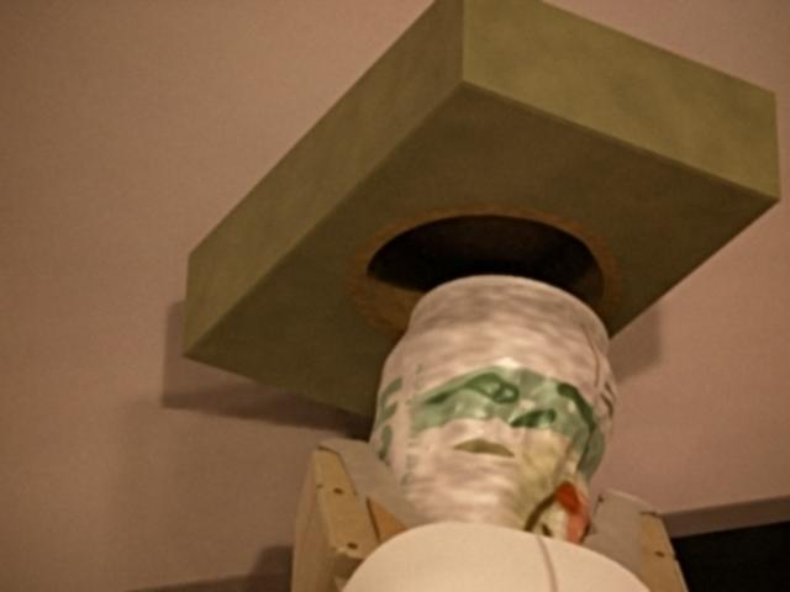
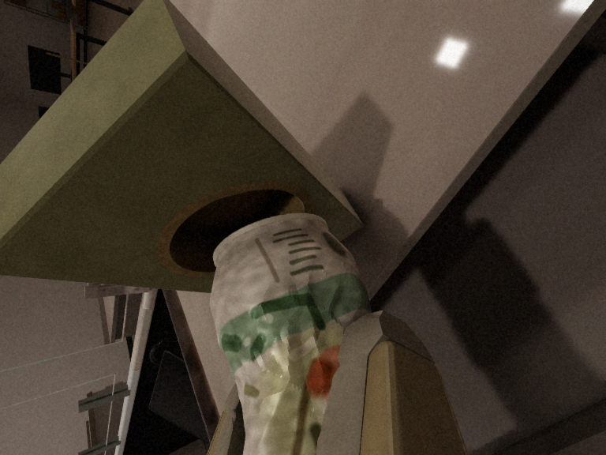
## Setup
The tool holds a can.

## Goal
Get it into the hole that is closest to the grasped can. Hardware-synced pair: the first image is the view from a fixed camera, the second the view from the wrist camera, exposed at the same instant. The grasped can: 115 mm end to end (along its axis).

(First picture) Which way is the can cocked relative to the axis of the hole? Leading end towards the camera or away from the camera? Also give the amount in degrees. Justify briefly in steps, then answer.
Leading end at [509, 334]
50 mm back along its center line: [486, 486]
If it were straight, that would be at [508, 492]
The difference has a component of 4.5 px towards the camera
At about 1.88 px/mm, that's 4.5 / 1.88 = 2.4 mm
Its tail end leans asin(2.4 / 50) = 3° that way, so its leading end points away from the camera
So: 3° away
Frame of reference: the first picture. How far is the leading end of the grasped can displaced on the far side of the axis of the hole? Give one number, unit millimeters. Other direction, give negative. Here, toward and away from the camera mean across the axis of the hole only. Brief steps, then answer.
The first picture: leading end at [509, 334], hole at [485, 283]
The second picture: leading end at [272, 243], hole at [242, 235]
Let g be the gap along the axis, d the offset away from the first picture's camera, and s the offset to the right in the first picture
s ≈ 6.5 mm
In the first picture it looks 13.8 mm out along the axis: 0.83 g + 0.55 d = 13.8
In the second picture it looks 11.2 mm across the axis (right is positive): 0.87 d + 0.49 s = 11.2
Solving: g = 10.5 mm, d = 9.2 mm
So: 9.2
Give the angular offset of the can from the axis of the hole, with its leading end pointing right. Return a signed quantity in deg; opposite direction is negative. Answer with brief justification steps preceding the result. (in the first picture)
Leading end at [509, 334]
50 mm back along its center line: [486, 486]
If it were straight, that would be at [508, 492]
The difference has a component of 22.6 px left
At about 3.78 px/mm, that's 22.6 / 3.78 = 6.0 mm
Its tail end leans asin(6.0 / 50) = 7° that way, so its leading end points right
So: 7
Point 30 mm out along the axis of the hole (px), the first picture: [484, 376]
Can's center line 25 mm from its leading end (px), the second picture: [288, 293]
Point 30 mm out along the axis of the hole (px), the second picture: [265, 290]
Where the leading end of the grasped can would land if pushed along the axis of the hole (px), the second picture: [264, 226]
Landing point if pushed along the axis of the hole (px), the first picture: [509, 301]
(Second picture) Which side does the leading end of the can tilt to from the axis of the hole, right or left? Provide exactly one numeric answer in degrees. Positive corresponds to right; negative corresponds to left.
6
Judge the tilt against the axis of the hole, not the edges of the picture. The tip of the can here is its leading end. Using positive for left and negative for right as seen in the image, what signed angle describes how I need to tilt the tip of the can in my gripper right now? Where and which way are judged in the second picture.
6°
